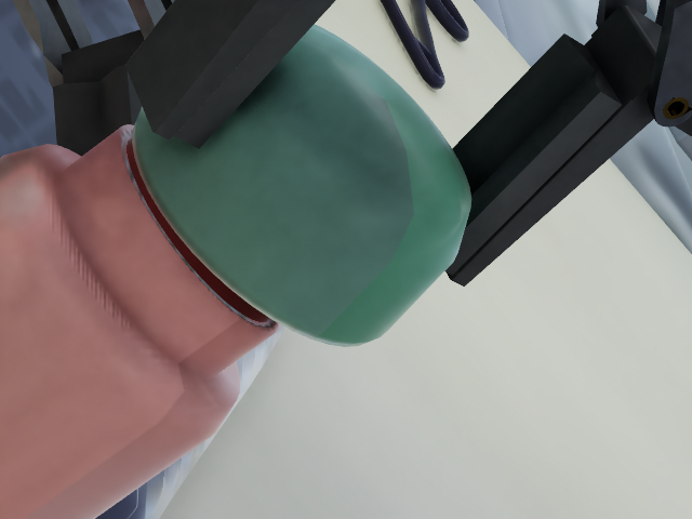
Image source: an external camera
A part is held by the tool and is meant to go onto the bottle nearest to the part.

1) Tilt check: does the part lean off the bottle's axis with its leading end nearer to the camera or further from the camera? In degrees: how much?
10 degrees further
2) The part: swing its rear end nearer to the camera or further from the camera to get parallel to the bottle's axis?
Further
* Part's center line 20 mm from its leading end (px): (320,163)
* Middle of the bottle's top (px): (201,228)
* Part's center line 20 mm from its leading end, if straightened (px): (332,171)
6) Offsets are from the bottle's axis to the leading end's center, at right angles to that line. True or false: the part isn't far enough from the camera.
False
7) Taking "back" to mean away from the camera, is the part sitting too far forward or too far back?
too far back
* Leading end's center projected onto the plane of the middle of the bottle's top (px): (225,249)
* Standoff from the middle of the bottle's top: 10 mm
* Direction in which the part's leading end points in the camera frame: [-0.66, 0.64, 0.39]
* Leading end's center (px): (260,224)
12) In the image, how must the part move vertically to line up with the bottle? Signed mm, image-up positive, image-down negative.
+7 mm
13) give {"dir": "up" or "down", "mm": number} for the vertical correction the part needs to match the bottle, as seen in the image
{"dir": "up", "mm": 7}
